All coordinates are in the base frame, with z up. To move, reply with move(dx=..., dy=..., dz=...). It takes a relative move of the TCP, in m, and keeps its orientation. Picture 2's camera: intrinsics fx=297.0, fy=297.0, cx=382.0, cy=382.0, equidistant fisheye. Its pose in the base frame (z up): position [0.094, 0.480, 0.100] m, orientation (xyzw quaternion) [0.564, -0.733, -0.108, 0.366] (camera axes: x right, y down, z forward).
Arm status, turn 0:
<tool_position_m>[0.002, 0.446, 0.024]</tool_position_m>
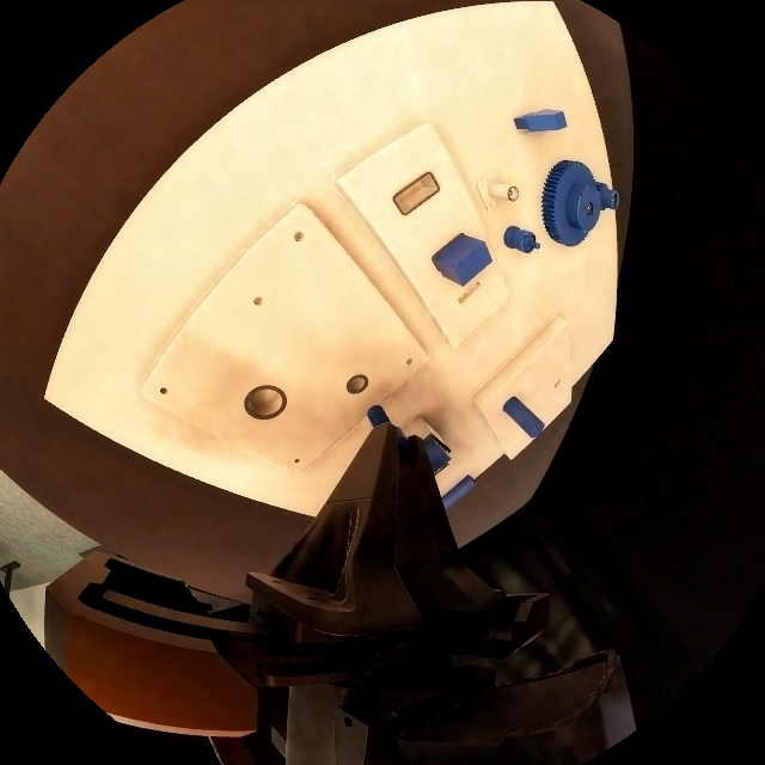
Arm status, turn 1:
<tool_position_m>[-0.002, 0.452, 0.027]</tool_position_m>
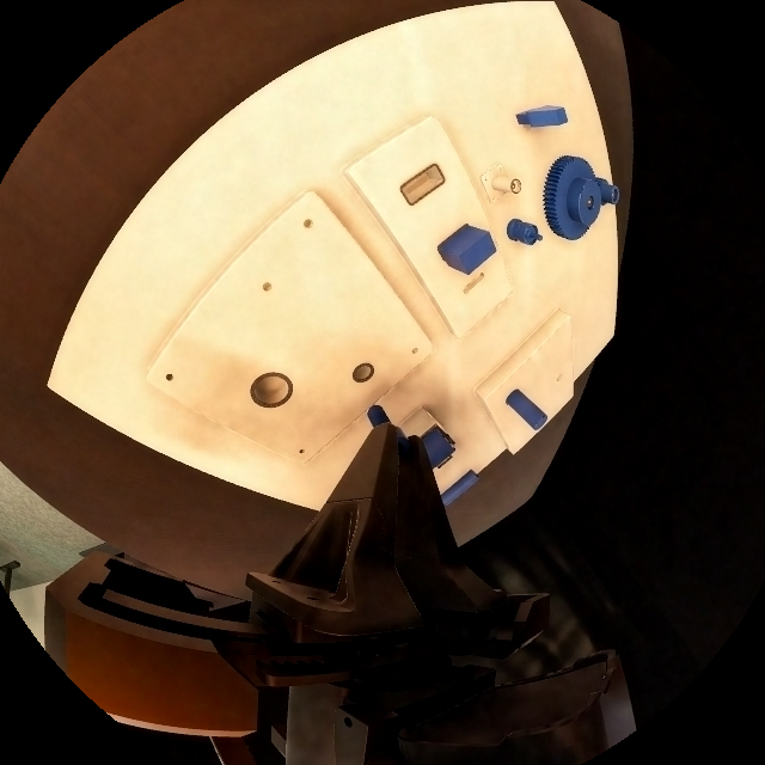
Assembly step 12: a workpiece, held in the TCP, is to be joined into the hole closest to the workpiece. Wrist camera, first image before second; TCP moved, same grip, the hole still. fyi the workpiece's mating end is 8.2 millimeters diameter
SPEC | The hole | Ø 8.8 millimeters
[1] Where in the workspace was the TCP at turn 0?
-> [0.002, 0.446, 0.024]

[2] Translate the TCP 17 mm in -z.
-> move(dx=0.000, dy=0.000, dz=-0.017)
